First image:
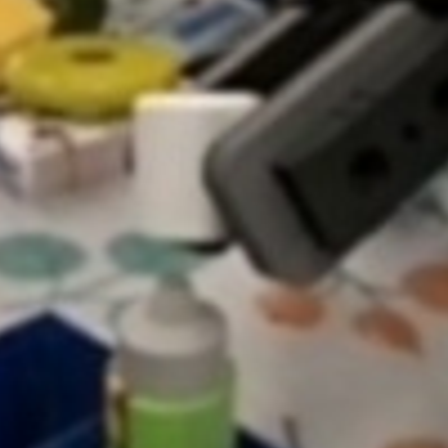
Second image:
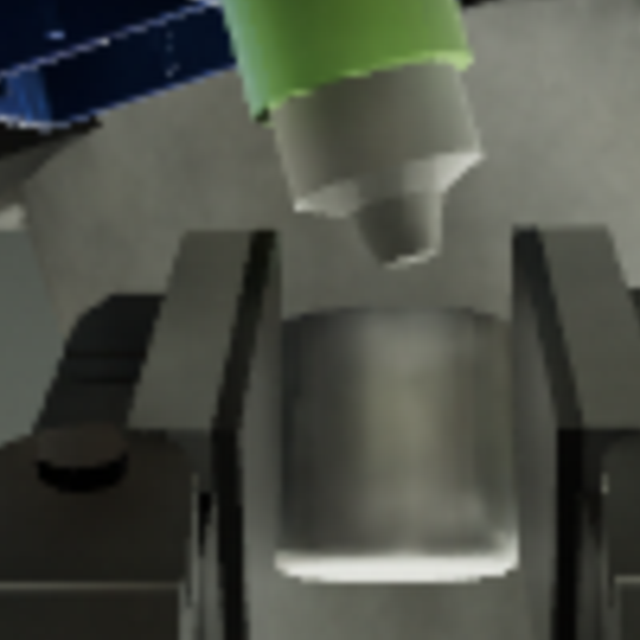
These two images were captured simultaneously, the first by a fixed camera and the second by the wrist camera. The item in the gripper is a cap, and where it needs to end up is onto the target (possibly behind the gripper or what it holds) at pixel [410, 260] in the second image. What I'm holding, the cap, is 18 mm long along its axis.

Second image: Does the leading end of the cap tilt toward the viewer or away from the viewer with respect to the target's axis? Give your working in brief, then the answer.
If it were straight, the cap would be seen about 87° from end-on
It's seen about 79° from end-on
Its back end leans 87 - 79 = 8° toward the viewer, so its leading end points away from the viewer
Answer: Away
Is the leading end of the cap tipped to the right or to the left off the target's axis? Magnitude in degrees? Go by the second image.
15 deg right
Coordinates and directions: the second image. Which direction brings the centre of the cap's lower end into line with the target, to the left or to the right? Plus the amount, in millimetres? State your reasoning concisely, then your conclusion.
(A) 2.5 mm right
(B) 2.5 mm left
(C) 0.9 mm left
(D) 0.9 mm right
Leading end at (395, 328), target at (410, 260)
Gap along the axis ≈ 5.1 mm
Pushed straight on, it lands at (376, 263)
Its miss has a component of 32.9 px to the left
Scale that way ≈ 13.12 px/mm
Offset = 32.9 / 13.12 = 2.5 mm
Answer: A
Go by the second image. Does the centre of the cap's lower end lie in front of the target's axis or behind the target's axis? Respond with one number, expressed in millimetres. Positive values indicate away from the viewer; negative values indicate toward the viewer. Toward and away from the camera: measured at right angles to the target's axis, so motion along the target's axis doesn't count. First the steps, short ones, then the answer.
The second image: leading end at (395, 328), target at (410, 260)
The first image: leading end at (198, 230), target at (173, 280)
Let g be the gap along the axis, d the offset away from the second image's camera, and s the offset to the right in the second image
s ≈ -2.5 mm
In the second image it looks 4.6 mm out along the axis: 1.0 g + 0.09 d = 4.6
In the first image it looks 3.3 mm across the axis (right is positive): -0.87 d + 0.49 s = 3.3
Solving: g = 5.1 mm, d = -5.2 mm
Answer: -5.2
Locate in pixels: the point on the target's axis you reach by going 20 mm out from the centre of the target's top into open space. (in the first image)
(175, 142)
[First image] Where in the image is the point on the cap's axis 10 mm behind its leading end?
(199, 157)
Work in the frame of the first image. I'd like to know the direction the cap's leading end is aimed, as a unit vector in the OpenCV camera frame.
[-0.01, 1.00, -0.03]
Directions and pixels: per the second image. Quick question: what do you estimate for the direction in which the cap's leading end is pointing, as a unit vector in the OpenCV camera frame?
[0.00, -0.95, 0.32]
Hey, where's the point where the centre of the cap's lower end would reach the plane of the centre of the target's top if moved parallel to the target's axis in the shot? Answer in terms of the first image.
(197, 263)
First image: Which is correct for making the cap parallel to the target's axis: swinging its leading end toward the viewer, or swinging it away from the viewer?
Away
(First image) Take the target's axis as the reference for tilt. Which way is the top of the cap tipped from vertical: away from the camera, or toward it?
away
